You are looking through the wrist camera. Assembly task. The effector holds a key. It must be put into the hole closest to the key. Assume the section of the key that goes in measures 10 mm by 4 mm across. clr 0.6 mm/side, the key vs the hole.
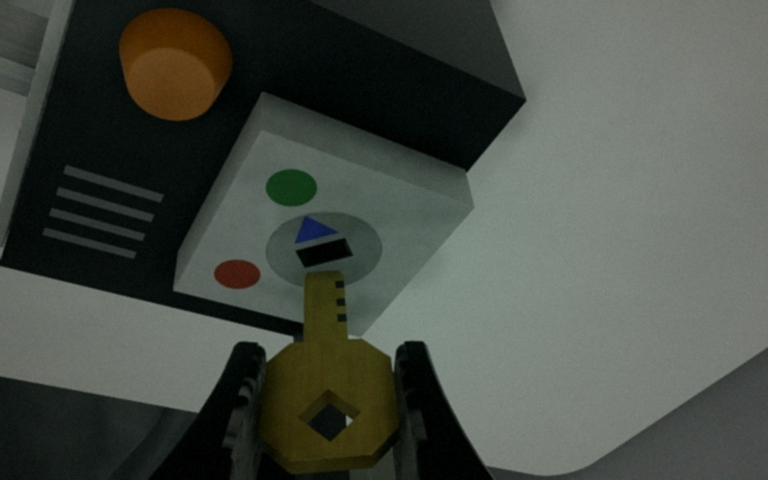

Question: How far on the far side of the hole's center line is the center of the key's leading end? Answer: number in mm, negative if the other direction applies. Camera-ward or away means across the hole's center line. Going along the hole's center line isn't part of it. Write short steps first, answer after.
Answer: Leading end at (323,273), hole at (324,253)
Gap along the axis ≈ 7.4 mm
Pushed straight in, it lands at (322,251)
Its miss has a component of 1.8 px toward the camera
Scale that way ≈ 2.6 px/mm
Offset = 1.8 / 2.6 = 0.7 mm
Answer: -0.7
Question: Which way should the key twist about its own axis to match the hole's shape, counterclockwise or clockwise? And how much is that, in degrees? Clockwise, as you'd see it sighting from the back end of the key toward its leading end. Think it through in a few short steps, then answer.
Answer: Across its leading end, its midline runs from (305,274) to (341,272)
Matched to the hole, that would run from (306,277) to (340,268)
So it's rolled about 16° clockwise
Answer: Counterclockwise, 16 degrees
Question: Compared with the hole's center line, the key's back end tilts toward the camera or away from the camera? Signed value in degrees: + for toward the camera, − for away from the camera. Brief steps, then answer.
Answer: If it were straight, the key would be seen about 50° from end-on
It's seen about 44° from end-on
Its back end leans 50 - 44 = 6° toward the camera, so its leading end points away from the camera
Answer: 6
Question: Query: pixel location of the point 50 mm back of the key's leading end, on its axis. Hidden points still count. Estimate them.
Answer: (330,447)
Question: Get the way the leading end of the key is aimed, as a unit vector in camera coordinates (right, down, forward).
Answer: [-0.09, -0.66, 0.75]
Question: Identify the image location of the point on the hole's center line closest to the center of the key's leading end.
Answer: (325,275)
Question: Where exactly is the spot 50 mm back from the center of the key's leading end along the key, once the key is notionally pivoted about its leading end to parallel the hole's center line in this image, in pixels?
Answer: (332,460)
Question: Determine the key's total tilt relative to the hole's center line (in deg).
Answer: 6 degrees
